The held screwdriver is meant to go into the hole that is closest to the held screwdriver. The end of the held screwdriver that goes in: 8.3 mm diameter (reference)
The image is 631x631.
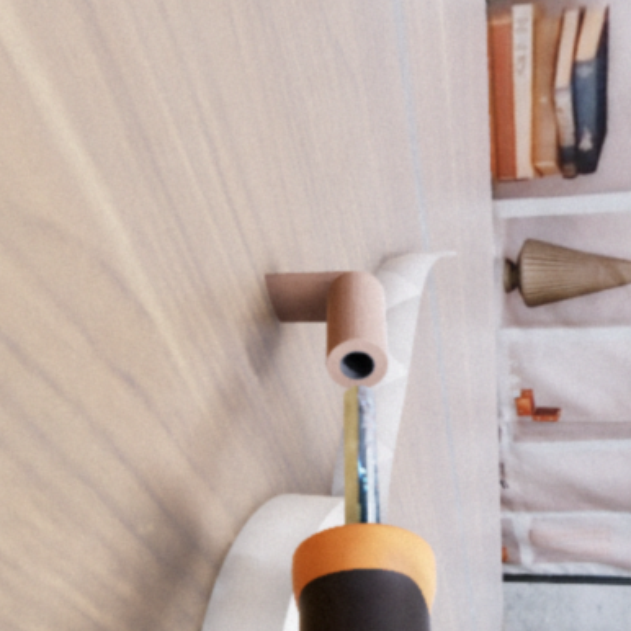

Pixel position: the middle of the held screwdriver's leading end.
(359,396)
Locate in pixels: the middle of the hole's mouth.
(357,365)
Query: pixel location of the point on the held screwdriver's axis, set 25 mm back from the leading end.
(361,472)
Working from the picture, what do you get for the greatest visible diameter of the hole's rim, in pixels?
33
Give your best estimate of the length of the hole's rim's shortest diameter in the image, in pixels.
27
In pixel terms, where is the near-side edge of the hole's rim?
(357,352)
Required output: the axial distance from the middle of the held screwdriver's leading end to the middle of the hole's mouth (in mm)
12
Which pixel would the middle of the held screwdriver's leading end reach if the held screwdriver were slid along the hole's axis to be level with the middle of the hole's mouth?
(358,367)
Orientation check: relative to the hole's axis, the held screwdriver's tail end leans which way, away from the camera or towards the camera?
Away
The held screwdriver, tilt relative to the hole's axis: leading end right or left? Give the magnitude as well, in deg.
0.1° left
